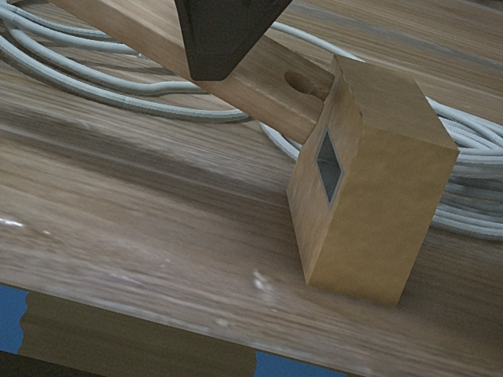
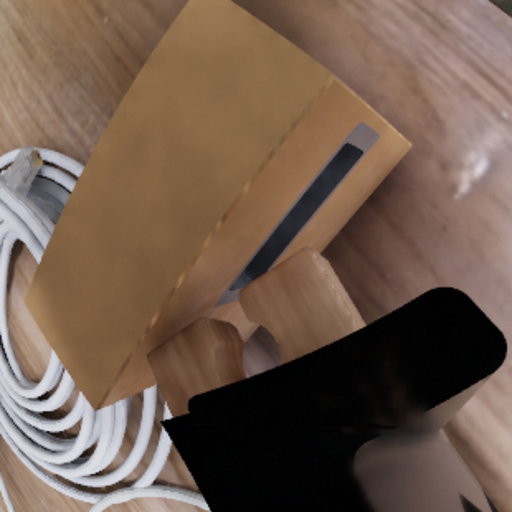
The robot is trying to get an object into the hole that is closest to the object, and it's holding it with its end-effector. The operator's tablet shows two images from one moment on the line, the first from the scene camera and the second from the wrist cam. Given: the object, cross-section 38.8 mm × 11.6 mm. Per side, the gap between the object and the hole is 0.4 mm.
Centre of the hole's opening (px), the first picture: (328, 165)
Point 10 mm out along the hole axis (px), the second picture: (329, 253)
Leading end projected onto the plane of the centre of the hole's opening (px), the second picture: (214, 285)
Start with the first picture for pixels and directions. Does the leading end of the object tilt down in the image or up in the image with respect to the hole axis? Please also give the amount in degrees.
14° down
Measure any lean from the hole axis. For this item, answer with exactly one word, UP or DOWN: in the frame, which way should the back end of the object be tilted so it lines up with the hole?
DOWN
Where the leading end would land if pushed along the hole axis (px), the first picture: (335, 114)
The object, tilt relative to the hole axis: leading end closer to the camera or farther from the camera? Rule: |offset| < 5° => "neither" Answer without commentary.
Closer
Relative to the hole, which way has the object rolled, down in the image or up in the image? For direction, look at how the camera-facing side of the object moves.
Down
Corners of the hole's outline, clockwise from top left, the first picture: (327, 130), (341, 171), (329, 203), (316, 160)
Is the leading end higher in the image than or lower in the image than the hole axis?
Higher
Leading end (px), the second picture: (233, 306)
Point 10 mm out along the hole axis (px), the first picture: (301, 158)
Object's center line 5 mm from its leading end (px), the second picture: (244, 329)
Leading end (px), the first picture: (320, 110)
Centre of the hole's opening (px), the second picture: (295, 221)
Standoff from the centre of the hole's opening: 5.8 mm
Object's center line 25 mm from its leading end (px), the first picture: (261, 76)
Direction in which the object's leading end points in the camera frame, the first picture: [0.87, 0.49, 0.07]
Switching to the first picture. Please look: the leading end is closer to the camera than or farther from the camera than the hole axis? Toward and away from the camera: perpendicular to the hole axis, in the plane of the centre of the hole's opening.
Farther
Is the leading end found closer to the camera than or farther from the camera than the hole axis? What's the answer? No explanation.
Farther
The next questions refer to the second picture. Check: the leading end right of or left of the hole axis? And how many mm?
20.7 mm left
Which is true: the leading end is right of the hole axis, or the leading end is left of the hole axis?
Left
